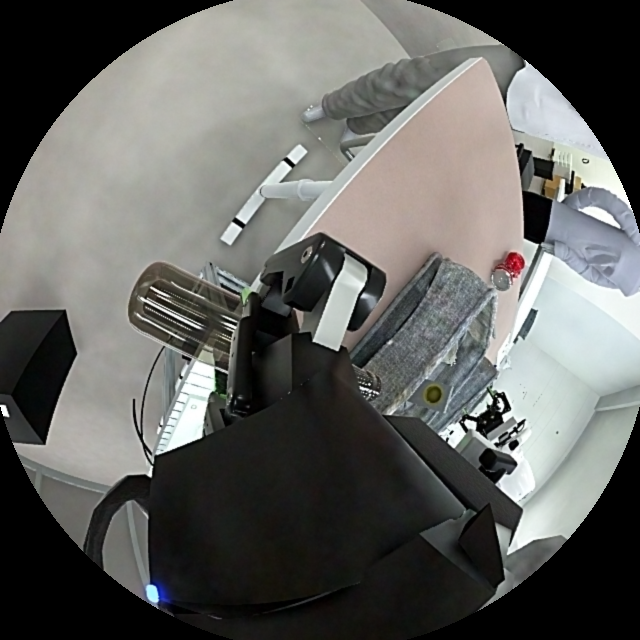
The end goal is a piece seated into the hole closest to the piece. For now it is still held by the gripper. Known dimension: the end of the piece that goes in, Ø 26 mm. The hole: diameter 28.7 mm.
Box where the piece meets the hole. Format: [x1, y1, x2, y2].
[340, 320, 470, 450]
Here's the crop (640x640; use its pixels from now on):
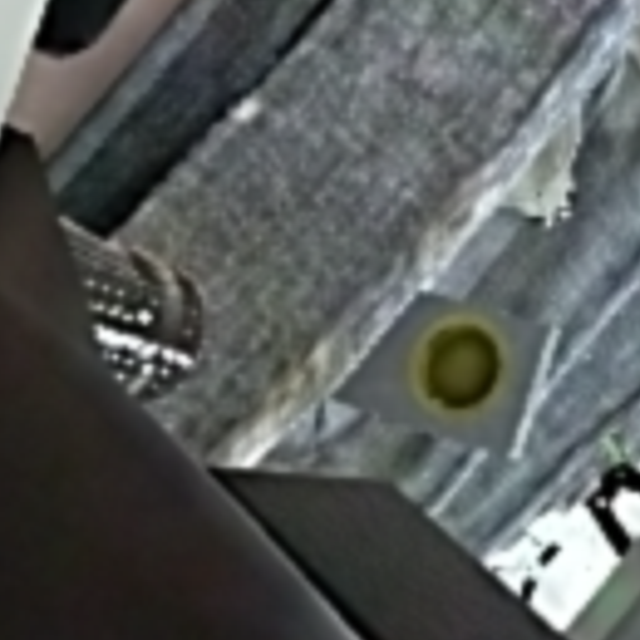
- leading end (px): (162, 339)
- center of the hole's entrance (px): (459, 366)
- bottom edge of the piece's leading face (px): (140, 406)
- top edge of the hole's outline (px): (468, 324)
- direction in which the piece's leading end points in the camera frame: [0.85, 0.40, 0.33]
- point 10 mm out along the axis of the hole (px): (451, 365)
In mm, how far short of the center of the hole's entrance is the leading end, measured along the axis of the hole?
Can't tell exactly at this size: probably 182 to 222 mm. A closer look would settle it.
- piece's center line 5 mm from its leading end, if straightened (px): (148, 336)
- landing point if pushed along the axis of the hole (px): (454, 388)
